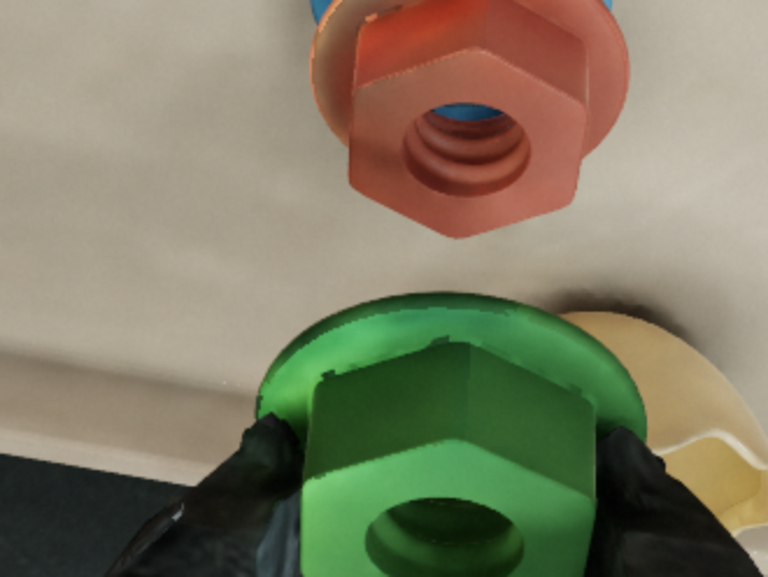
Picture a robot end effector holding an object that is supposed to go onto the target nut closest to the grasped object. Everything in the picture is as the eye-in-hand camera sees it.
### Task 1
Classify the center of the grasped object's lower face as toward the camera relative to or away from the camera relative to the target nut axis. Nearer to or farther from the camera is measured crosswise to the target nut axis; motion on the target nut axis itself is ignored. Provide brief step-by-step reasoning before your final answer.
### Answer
Leading end at (450, 418), target nut at (465, 152)
Gap along the axis ≈ 32.3 mm
Pushed straight on, it lands at (462, 167)
Its miss has a component of 15.1 px away from the camera
Scale that way ≈ 7.11 px/mm
Offset = 15.1 / 7.11 = 2.1 mm
=> away
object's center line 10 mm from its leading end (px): (445, 513)
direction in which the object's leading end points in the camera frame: [0.04, -0.64, 0.77]
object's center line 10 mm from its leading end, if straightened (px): (446, 514)
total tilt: 1°
